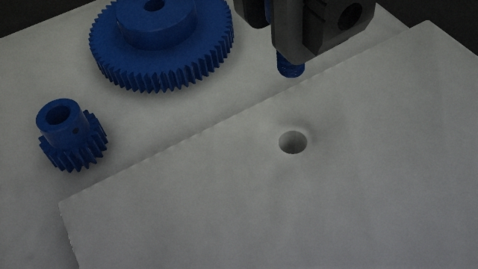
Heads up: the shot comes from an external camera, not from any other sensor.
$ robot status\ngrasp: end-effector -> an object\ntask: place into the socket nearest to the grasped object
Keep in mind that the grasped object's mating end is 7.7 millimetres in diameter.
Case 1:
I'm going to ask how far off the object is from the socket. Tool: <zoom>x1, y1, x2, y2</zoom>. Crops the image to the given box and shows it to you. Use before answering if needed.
<zoom>210, 30, 370, 190</zoom>
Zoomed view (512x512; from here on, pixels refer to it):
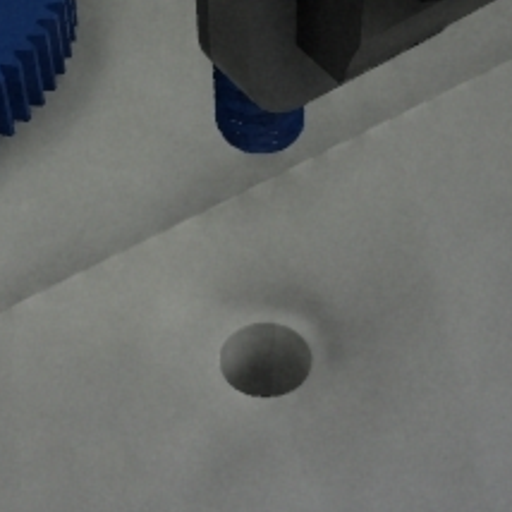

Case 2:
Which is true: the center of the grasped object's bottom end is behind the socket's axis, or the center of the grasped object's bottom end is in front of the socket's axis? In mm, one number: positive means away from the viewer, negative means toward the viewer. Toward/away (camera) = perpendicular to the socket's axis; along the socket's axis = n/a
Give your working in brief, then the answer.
Bottom at (259, 122), socket at (265, 358)
Gap along the axis ≈ 27.5 mm
Pushed straight in, it lands at (260, 312)
Its miss has a component of 45.7 px away from the viewer
Scale that way ≈ 7.91 px/mm
Offset = 45.7 / 7.91 = 5.8 mm
Final answer: 5.8
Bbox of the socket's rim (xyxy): [220, 322, 309, 395]
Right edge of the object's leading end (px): (305, 121)
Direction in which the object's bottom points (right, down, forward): [0.10, 0.59, 0.80]
